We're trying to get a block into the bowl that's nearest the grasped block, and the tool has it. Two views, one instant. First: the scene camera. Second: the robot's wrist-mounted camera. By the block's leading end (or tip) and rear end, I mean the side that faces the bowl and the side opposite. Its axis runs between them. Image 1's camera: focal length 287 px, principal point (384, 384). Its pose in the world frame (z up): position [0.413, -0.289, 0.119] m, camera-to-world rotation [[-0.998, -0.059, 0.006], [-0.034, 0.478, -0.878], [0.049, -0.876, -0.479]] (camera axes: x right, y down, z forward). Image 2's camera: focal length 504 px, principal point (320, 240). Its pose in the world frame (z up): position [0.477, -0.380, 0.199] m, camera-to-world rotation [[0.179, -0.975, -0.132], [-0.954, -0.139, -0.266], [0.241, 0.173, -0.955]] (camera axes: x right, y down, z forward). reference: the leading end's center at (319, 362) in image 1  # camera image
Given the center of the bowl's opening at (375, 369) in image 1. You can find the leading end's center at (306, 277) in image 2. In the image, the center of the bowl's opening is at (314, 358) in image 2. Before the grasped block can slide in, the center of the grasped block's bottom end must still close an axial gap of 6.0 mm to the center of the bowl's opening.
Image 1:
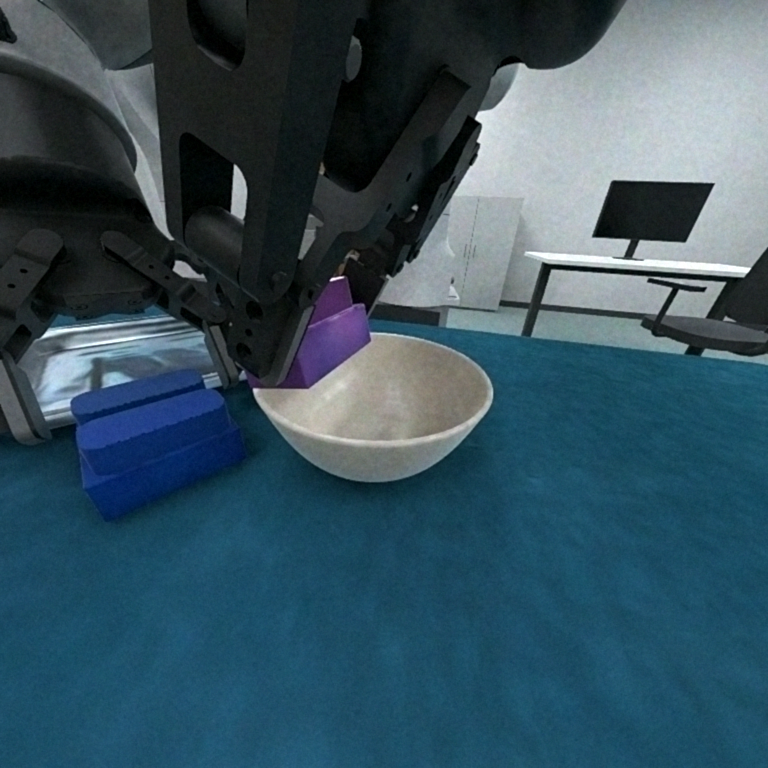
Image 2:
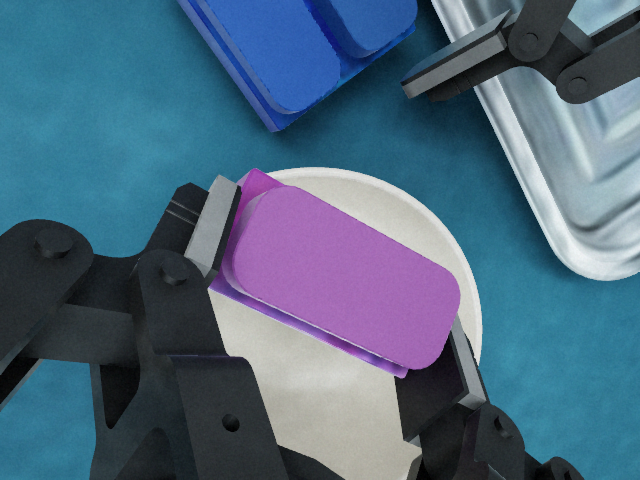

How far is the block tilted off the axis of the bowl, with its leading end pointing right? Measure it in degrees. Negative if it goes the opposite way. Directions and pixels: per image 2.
-7.4

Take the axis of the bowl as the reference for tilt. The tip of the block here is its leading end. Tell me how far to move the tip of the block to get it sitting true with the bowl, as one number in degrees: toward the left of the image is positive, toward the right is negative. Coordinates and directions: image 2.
-7.4°

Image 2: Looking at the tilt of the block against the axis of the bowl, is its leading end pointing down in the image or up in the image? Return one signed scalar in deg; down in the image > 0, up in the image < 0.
11.8

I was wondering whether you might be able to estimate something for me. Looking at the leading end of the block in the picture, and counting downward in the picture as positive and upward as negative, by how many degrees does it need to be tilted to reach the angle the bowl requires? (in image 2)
-11.8°

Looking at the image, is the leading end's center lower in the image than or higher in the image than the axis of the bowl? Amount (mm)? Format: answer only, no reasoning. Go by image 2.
28.2 mm higher

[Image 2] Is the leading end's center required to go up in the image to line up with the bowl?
no

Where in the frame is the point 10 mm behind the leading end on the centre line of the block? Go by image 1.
(314, 343)

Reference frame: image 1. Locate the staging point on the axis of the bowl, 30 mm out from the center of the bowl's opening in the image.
(377, 312)

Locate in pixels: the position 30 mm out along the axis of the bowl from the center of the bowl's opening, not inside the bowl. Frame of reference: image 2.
(340, 404)

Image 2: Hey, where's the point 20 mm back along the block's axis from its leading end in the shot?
(332, 279)

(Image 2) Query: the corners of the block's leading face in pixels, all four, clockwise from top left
(237, 179), (408, 275), (370, 366), (186, 278)

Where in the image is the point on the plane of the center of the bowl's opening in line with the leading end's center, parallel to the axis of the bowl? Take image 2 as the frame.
(302, 272)

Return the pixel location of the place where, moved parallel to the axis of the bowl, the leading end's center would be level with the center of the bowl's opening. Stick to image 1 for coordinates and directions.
(320, 373)

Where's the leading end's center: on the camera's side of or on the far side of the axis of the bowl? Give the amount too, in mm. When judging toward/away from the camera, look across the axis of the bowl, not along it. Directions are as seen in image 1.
4.7 mm to the camera's side

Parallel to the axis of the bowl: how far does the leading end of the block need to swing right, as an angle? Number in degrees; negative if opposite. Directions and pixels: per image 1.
-12.1

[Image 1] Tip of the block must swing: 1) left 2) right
1

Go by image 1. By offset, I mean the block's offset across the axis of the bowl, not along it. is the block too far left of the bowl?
yes
